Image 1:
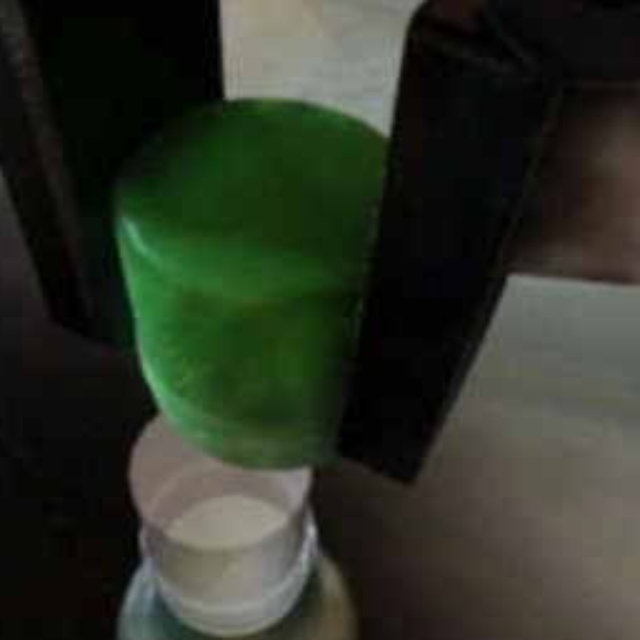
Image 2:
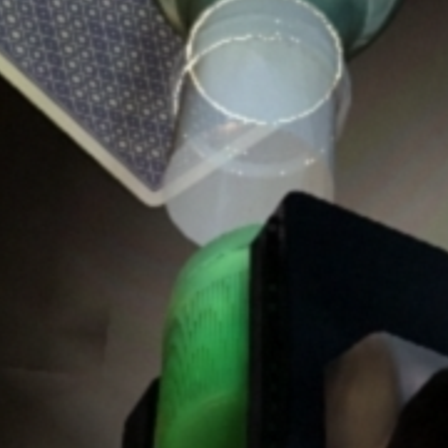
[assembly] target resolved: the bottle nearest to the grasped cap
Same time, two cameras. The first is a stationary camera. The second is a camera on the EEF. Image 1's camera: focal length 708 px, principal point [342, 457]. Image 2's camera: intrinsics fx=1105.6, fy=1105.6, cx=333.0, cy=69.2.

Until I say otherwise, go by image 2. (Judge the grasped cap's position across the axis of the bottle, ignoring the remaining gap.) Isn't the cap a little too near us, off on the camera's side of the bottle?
No

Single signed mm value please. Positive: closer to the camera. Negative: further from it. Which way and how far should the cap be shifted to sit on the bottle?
5.5

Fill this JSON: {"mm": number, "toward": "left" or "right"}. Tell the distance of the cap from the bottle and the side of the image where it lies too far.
{"mm": 5.1, "toward": "right"}

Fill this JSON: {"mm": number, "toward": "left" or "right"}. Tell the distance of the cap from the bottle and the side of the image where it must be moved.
{"mm": 5.1, "toward": "left"}

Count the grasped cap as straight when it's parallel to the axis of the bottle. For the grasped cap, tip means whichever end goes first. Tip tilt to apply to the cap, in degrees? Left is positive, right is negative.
-3°
